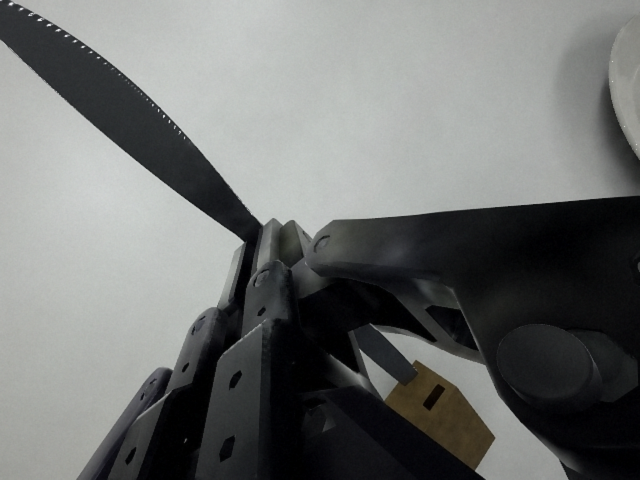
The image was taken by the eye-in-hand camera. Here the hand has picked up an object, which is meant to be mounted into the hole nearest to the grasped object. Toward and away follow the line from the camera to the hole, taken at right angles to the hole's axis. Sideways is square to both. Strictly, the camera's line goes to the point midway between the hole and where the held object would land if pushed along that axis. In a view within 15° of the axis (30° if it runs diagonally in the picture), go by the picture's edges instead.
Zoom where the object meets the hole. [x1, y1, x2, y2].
[350, 320, 470, 440]
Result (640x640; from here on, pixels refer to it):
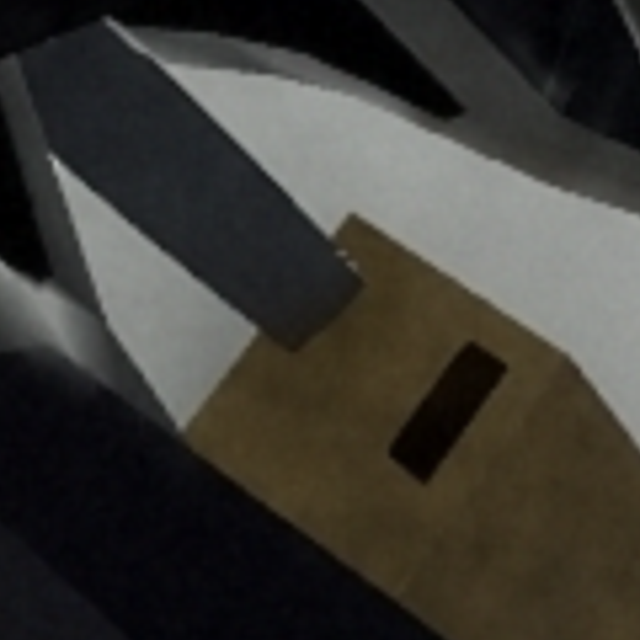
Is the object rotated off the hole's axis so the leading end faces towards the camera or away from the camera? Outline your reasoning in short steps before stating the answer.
Leading end at [323, 309]
30 mm back along its center line: [139, 141]
If it were straight, that would be at [167, 128]
The difference has a component of 10.4 px away from the camera
At about 8.56 px/mm, that's 10.4 / 8.56 = 1.2 mm
Its tail end leans asin(1.2 / 30) = 2° that way, so its leading end points towards the camera
Answer: towards
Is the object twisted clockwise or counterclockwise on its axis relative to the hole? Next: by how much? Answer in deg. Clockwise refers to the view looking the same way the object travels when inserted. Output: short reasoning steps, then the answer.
Across its leading end, its midline runs from [285, 346] to [361, 273]
Matched to the hole, that would run from [293, 354] to [353, 265]
So it's rolled about 15° clockwise
Answer: clockwise, 15°
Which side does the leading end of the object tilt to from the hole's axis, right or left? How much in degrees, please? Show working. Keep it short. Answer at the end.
Leading end at [323, 309]
30 mm back along its center line: [139, 141]
If it were straight, that would be at [167, 128]
The difference has a component of 30.4 px left
At about 11.31 px/mm, that's 30.4 / 11.31 = 2.7 mm
Its tail end leans asin(2.7 / 30) = 5° that way, so its leading end points right
Answer: right, 5°
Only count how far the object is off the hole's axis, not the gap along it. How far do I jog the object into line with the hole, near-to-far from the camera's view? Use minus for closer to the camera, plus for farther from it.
-7.1 mm
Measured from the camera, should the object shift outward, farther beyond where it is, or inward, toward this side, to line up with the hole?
Inward
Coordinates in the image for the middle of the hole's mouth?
[447, 409]
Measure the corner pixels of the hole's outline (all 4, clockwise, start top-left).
[468, 337], [510, 366], [425, 486], [384, 452]
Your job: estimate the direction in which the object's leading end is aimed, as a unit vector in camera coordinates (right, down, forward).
[0.66, 0.67, 0.35]
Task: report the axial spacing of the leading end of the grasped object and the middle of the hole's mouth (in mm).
12.0 mm
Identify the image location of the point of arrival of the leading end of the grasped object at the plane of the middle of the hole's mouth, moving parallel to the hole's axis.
[379, 375]
